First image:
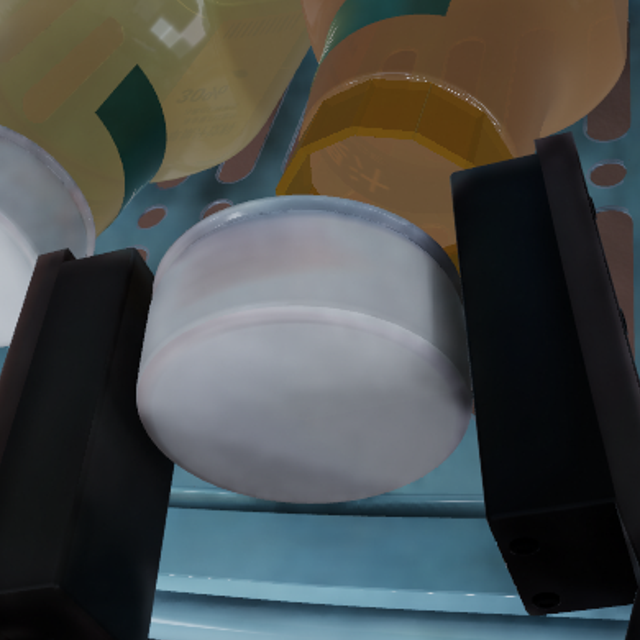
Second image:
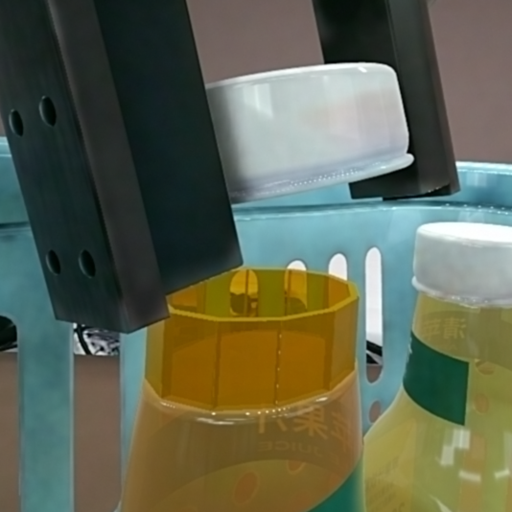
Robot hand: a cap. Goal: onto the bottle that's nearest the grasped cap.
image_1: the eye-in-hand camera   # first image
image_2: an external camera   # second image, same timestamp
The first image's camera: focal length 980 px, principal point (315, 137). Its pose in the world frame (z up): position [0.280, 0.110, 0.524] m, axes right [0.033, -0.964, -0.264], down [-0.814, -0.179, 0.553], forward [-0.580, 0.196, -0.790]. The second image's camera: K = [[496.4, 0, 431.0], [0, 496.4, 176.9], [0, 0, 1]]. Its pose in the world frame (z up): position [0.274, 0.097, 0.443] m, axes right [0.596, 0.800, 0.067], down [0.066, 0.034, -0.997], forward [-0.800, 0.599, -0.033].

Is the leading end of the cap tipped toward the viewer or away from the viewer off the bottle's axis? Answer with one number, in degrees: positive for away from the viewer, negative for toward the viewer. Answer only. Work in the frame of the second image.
0
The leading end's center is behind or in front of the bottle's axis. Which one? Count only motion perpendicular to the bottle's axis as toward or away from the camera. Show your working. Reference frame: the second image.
The second image: leading end at (304, 182), bottle at (261, 289)
The first image: leading end at (308, 304), bottle at (387, 225)
Let g be the gap along the axis, d the offset away from the second image's camera, and s the offset to the right in the second image
s ≈ 6.1 mm
In the second image it looks 18.2 mm out along the axis: 0.97 g + 0.26 d - 0.01 s = 18.2
In the first image it looks 12.6 mm out along the axis: 0.65 g + 0.74 d - 0.14 s = 12.6
Solving: g = 18.2 mm, d = 2.2 mm
=> behind
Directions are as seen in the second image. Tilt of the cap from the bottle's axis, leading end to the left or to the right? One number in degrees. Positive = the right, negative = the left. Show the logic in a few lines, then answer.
Leading end at (304, 182)
10 mm back along its center line: (292, 125)
If it were straight, that would be at (308, 125)
The difference has a component of 15.1 px to the left
At about 5.96 px/mm, that's 15.1 / 5.96 = 2.5 mm
Its back end leans asin(2.5 / 10) = 14° that way, so its leading end points to the right
=> +14
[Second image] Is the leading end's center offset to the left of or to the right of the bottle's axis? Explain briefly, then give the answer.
Leading end at (304, 182), bottle at (261, 289)
Gap along the axis ≈ 18.4 mm
Pushed straight on, it lands at (298, 286)
Its miss has a component of 36.7 px to the right
Scale that way ≈ 6.04 px/mm
Offset = 36.7 / 6.04 = 6.1 mm
=> right
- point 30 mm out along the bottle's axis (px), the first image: (334, 386)
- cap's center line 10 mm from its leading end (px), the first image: (305, 369)
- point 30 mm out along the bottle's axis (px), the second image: (271, 111)
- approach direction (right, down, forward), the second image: [-0.07, 1.00, 0.03]
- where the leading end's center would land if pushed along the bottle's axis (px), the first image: (343, 214)
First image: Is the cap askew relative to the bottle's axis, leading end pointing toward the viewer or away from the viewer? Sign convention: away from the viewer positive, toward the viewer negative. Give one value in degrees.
-2
